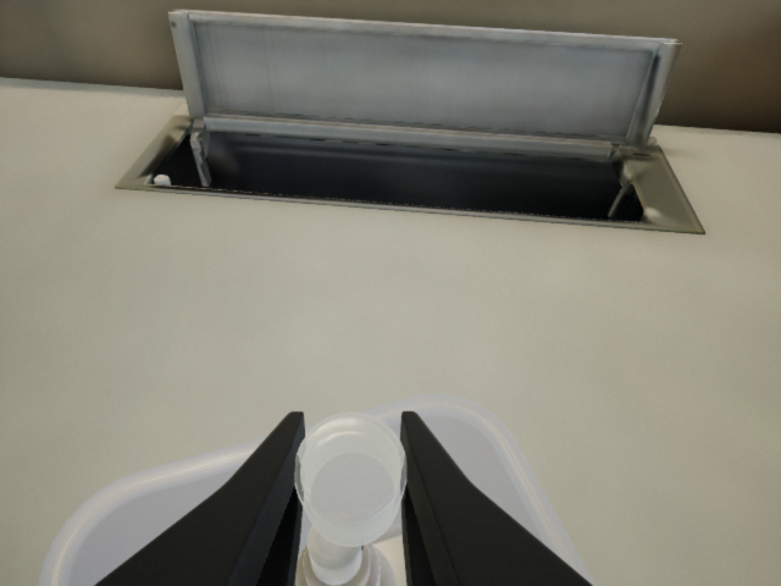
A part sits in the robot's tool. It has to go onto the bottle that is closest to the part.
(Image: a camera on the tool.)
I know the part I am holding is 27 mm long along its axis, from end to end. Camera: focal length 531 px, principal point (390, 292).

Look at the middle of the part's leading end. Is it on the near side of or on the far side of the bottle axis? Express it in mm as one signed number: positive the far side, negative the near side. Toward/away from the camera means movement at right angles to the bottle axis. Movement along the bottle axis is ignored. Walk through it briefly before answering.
Lower end at (352, 495), bottle at (334, 538)
Gap along the axis ≈ 18.8 mm
Pushed straight on, it lands at (354, 527)
Its miss has a component of 7.1 px to the far side
Scale that way ≈ 4.05 px/mm
Offset = 7.1 / 4.05 = 1.8 mm
So: 1.8
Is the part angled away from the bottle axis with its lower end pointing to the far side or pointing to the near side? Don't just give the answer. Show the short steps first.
If it were straight, the part would be seen about 24° from end-on
It's seen about 11° from end-on
Its rear end leans 24 - 11 = 13° to the near side, so its lower end points to the far side
So: Far side
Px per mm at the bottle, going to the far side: 4.1
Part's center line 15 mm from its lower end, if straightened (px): (351, 463)
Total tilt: 13 degrees
